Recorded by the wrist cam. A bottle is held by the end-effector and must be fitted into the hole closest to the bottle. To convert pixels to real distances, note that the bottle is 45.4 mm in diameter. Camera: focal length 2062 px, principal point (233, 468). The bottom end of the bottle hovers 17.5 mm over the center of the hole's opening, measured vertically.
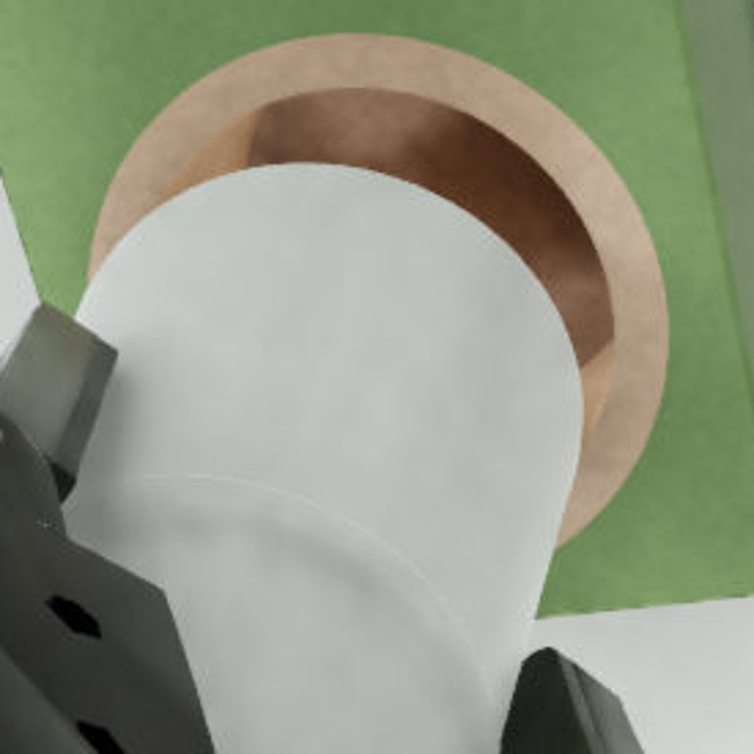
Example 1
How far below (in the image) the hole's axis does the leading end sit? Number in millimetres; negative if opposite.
+0.5
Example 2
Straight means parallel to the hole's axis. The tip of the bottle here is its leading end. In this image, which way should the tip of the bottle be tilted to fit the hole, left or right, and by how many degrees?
Right, 5 degrees
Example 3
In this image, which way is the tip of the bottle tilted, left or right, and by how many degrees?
Left, 5 degrees
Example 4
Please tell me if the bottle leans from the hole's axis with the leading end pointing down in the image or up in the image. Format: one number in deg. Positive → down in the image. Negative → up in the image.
-5
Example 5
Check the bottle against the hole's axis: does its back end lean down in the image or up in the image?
down
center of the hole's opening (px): (367, 329)
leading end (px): (321, 404)
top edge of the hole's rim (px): (374, 88)
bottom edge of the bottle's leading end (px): (320, 618)
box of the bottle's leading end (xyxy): [71, 161, 582, 618]
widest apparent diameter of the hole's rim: 491 px
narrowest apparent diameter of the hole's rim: 447 px
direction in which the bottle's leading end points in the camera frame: [0.20, -0.49, 0.85]
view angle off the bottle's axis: 30 degrees
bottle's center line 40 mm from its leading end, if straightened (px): (180, 616)
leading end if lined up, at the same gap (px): (320, 398)
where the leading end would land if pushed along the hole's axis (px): (367, 334)
